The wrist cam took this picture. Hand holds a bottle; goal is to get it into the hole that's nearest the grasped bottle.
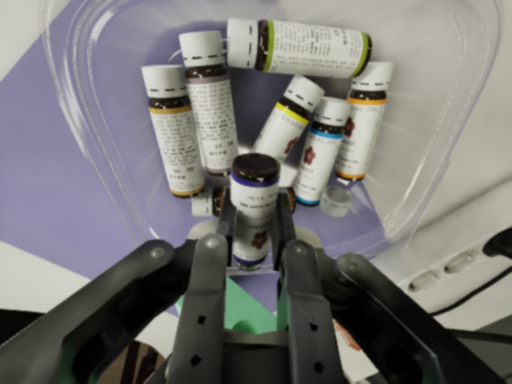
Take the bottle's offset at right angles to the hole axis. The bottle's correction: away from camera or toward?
Toward the camera.

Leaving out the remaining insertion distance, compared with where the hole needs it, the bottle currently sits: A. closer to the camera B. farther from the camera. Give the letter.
B

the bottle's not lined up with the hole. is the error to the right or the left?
to the right

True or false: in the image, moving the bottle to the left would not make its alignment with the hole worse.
True

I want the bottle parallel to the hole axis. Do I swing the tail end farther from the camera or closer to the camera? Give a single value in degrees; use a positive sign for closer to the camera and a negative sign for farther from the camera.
-1.1

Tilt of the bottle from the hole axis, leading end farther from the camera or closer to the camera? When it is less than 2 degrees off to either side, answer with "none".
none

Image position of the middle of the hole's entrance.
(245, 336)

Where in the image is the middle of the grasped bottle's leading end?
(248, 259)

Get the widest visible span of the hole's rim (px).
35 px

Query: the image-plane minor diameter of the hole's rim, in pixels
32 px

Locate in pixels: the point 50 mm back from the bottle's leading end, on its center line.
(253, 197)

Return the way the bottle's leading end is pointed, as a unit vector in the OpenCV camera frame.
[-0.07, 0.83, 0.56]

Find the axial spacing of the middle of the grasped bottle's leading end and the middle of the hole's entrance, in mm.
75.3 mm

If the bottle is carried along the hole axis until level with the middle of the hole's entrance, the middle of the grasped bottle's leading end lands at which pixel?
(250, 319)

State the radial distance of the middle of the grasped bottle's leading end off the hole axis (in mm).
13.2 mm
